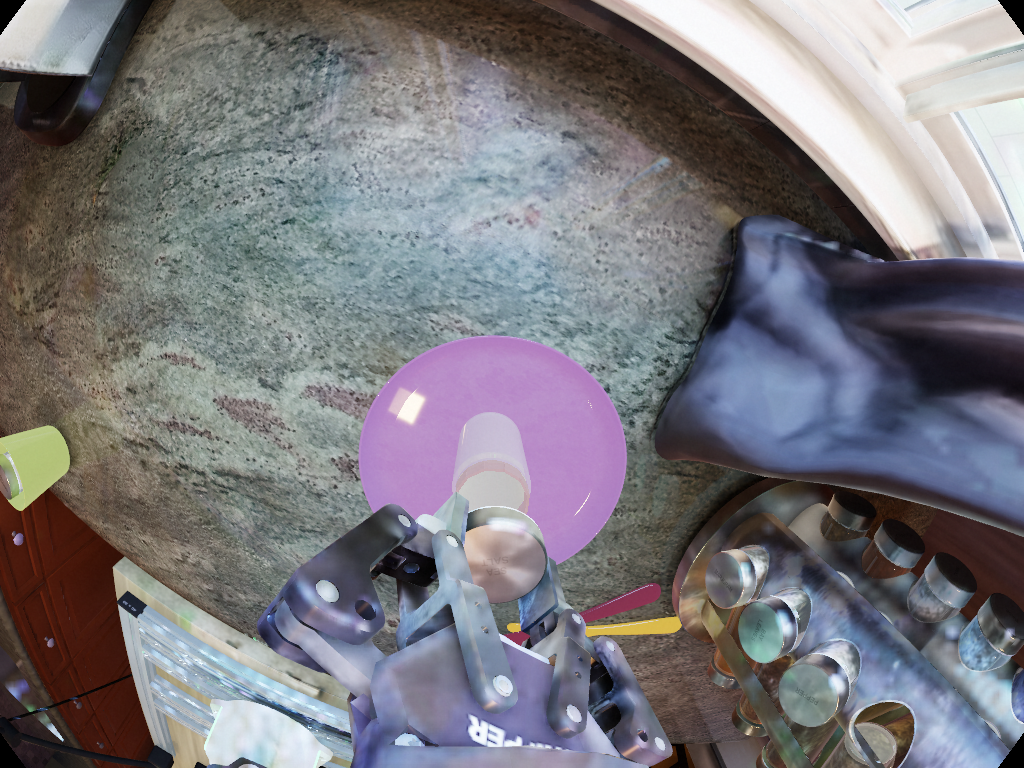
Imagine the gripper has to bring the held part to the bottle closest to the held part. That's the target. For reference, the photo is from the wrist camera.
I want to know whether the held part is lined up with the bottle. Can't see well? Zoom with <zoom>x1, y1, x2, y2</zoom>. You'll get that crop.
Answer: <zoom>370, 420, 580, 630</zoom>
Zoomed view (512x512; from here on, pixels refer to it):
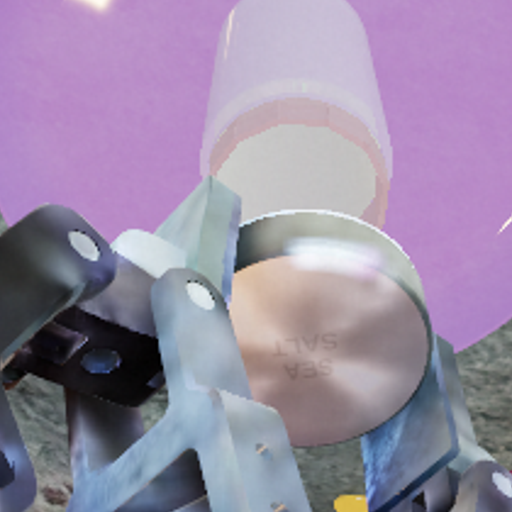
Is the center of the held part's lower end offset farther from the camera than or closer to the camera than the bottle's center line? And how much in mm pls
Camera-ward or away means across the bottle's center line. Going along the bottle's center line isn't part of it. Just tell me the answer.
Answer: farther, 6.3 mm
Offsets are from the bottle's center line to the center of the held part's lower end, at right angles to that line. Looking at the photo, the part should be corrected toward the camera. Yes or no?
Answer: Yes
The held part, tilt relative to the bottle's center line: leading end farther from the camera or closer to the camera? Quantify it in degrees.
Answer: farther, 1.4°
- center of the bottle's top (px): [297, 199]
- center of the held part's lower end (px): [303, 312]
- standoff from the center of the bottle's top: 32.1 mm
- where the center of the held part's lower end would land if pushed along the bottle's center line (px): [299, 225]
